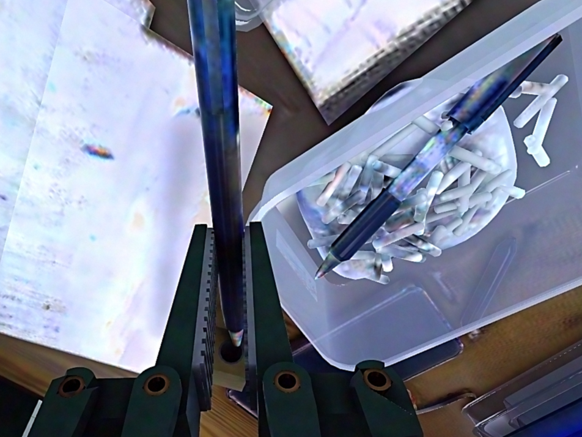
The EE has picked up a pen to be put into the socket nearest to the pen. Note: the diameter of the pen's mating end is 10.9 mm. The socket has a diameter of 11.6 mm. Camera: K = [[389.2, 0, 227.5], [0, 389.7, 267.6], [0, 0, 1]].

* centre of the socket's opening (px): (231, 351)
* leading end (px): (237, 345)
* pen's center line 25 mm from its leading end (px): (234, 315)
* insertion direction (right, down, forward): [-0.07, 0.50, 0.87]
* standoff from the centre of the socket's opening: 1 mm
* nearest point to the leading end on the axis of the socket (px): (231, 350)
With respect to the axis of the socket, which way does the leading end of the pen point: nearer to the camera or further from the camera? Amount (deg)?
14° nearer
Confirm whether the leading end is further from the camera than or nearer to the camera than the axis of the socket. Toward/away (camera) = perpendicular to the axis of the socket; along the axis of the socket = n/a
further
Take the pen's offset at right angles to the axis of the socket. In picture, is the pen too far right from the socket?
Yes
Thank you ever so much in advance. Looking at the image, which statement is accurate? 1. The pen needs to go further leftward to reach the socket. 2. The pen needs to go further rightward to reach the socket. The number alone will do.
1
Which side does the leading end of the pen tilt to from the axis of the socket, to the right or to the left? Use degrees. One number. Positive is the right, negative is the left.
11
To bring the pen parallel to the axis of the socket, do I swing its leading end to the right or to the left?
left
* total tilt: 18°
